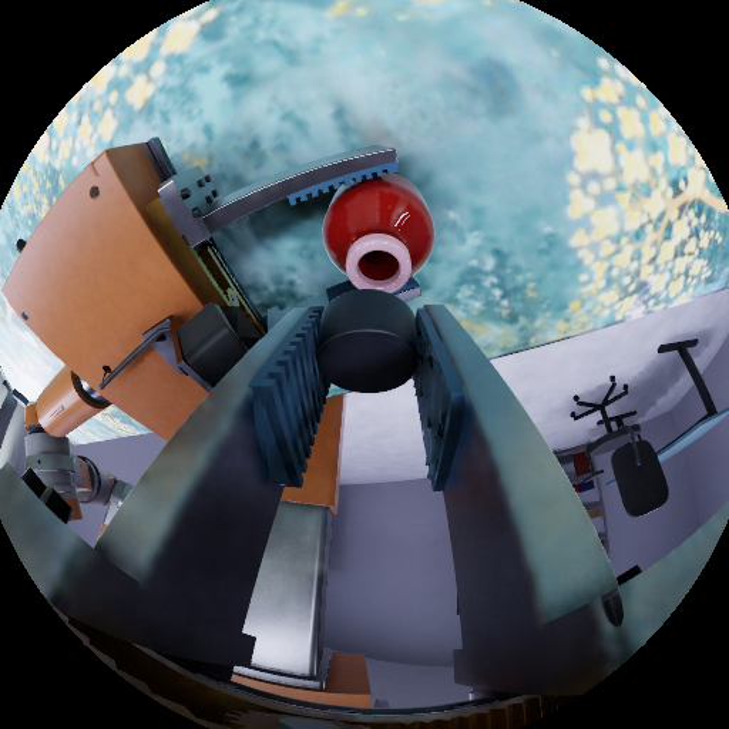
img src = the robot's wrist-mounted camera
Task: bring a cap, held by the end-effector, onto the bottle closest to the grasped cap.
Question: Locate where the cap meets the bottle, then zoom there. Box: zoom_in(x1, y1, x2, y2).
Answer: zoom_in(230, 230, 450, 450)
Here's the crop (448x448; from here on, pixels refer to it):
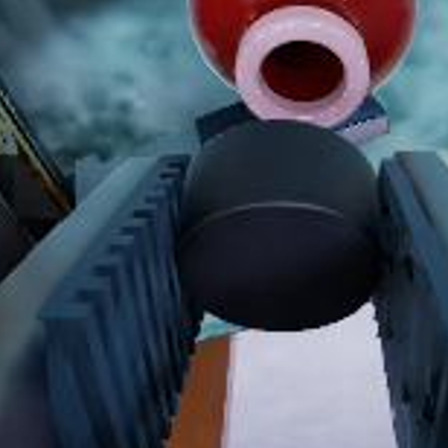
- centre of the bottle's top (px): (301, 81)
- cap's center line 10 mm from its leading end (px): (278, 253)
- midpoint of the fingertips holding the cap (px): (282, 234)
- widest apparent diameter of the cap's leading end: 194 px
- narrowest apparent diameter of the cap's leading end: 141 px
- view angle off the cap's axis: 44 degrees
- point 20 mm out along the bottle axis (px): (300, 162)
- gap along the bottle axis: 24 mm
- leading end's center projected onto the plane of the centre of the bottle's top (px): (286, 95)
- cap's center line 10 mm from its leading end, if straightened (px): (278, 254)

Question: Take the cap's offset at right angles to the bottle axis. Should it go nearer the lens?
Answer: Yes

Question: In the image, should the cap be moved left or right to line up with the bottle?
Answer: Right

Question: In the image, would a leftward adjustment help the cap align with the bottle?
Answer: No
